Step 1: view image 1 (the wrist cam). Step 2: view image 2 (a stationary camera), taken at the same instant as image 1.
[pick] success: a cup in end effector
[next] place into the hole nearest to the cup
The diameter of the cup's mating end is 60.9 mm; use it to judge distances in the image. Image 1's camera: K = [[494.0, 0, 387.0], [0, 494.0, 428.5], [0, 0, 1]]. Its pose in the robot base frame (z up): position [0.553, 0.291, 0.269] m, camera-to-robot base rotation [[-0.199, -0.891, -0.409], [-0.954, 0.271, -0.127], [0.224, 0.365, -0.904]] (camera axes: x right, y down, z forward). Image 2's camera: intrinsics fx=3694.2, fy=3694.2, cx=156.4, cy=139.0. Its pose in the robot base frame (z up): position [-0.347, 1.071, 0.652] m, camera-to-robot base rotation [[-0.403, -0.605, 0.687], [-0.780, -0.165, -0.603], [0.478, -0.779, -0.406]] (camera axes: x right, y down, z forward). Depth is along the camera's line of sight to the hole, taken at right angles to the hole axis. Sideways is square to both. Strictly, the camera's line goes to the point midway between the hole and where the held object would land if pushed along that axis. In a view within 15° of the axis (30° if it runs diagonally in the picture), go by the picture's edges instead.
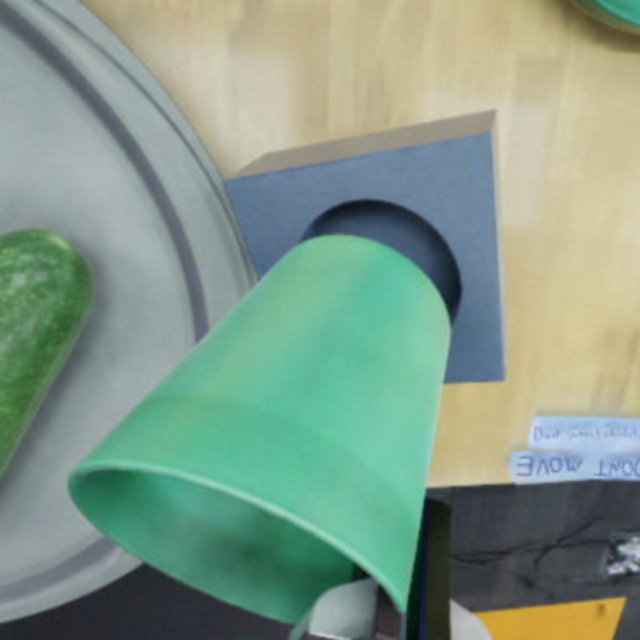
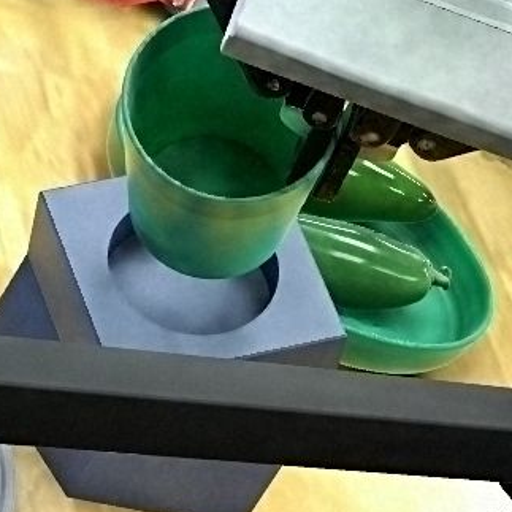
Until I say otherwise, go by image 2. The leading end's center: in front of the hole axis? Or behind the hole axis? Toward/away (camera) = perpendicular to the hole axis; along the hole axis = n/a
behind
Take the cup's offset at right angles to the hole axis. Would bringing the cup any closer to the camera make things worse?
No
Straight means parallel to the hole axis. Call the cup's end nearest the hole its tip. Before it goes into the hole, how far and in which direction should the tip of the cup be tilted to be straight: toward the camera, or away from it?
12° toward the camera
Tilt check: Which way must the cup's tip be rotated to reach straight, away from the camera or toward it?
The tip must be rotated 12° toward the camera.
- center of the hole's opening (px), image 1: [374, 290]
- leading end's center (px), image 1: [361, 317]
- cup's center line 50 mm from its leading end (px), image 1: [299, 442]
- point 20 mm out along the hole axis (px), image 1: [361, 317]
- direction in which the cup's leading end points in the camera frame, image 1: [0.28, -0.76, 0.58]
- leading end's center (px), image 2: [209, 206]
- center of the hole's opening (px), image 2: [193, 263]
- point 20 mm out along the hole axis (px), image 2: [201, 230]
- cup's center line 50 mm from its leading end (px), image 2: [223, 145]
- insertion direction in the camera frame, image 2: [-0.14, 0.60, 0.79]
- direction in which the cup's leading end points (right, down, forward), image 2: [-0.08, 0.43, 0.90]
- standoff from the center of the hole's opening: 28.1 mm
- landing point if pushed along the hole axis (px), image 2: [197, 252]
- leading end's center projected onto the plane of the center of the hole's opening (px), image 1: [380, 279]
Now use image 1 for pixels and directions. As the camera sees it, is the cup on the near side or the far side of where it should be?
the near side
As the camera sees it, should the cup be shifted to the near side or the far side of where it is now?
the far side
